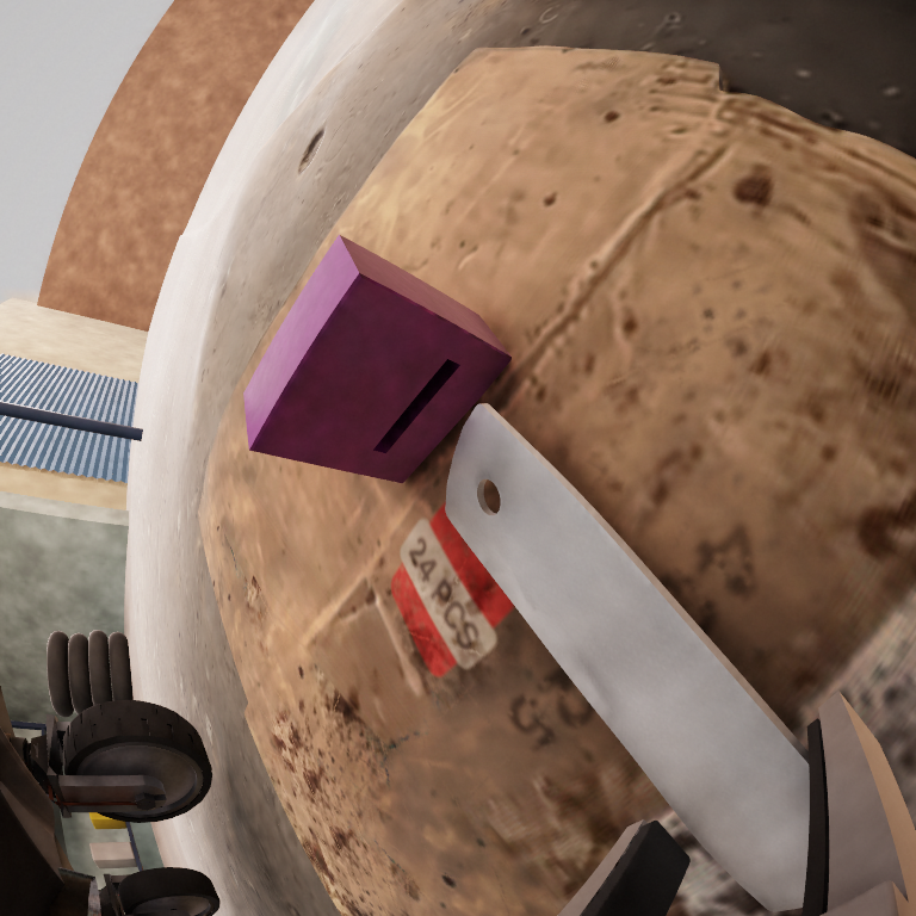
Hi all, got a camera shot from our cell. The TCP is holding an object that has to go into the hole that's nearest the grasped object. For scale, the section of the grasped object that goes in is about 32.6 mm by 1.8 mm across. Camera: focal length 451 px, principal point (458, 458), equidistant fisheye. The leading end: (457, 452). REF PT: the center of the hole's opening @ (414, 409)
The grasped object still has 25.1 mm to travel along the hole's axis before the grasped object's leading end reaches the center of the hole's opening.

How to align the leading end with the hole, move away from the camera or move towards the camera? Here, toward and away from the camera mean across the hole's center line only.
away
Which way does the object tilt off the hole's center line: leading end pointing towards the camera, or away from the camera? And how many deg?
4° away
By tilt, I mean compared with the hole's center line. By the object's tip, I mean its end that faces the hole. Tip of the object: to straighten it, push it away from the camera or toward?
Toward
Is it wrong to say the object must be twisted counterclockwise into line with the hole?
Yes
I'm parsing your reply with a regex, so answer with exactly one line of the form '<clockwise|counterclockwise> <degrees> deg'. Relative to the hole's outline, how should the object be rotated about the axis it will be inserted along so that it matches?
clockwise 23 deg
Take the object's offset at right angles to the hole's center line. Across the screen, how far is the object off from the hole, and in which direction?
4.7 mm to the right
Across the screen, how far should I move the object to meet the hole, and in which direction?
4.7 mm to the left
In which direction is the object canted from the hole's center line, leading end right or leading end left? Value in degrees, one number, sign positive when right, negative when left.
-9
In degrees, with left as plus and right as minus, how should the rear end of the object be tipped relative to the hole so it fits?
+9°
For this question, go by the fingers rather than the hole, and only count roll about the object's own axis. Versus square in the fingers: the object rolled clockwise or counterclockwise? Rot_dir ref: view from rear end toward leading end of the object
counterclockwise
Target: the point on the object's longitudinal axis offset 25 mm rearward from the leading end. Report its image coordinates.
(519, 527)
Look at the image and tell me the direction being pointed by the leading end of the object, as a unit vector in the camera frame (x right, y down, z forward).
[-0.50, -0.61, 0.62]
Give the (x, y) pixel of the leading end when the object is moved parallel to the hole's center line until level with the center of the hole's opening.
(421, 384)
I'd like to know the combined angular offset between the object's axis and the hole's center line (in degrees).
10
